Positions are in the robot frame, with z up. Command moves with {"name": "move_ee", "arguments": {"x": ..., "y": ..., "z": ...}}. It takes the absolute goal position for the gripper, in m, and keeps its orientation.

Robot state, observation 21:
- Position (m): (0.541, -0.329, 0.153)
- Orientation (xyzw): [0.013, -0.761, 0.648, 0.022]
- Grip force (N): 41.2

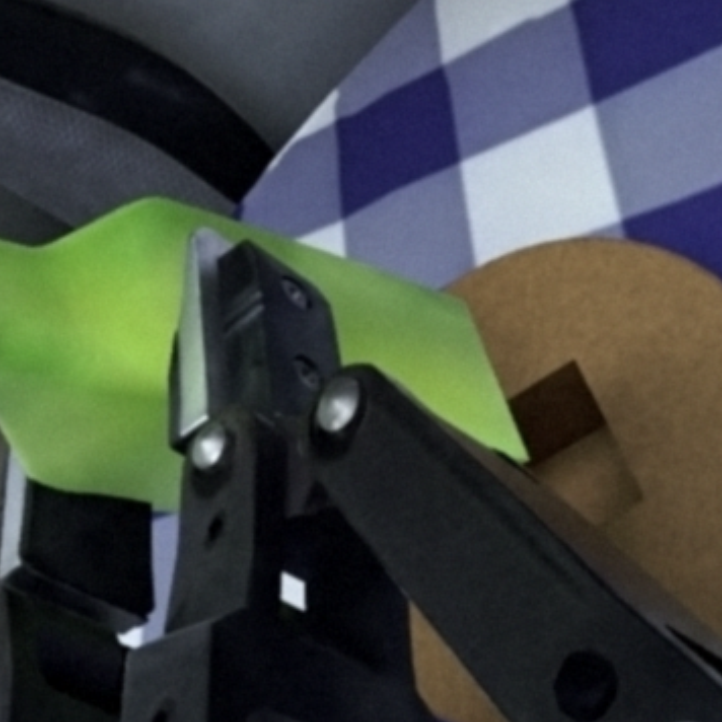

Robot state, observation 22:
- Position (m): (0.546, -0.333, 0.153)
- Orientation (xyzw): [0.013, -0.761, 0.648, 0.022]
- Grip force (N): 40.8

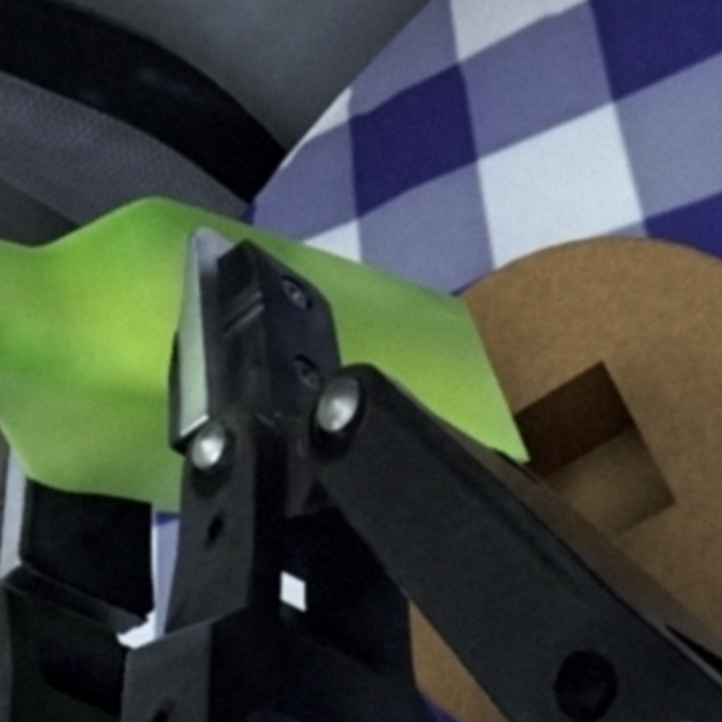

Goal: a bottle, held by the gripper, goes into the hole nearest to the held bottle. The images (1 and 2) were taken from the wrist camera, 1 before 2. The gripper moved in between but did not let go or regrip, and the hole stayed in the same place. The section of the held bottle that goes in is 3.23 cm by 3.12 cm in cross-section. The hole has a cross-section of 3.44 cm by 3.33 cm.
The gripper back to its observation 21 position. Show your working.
Now at (0.546, -0.333, 0.153)
Move by (-0.005, 0.004, 0.000)
x: 0.546 - 0.005 = 0.541
y: -0.333 + 0.004 = -0.329
z: 0.153 + 0.000 = 0.153
Answer: {"name": "move_ee", "arguments": {"x": 0.541, "y": -0.329, "z": 0.153}}

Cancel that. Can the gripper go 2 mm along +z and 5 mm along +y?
{"name": "move_ee", "arguments": {"x": 0.546, "y": -0.328, "z": 0.155}}
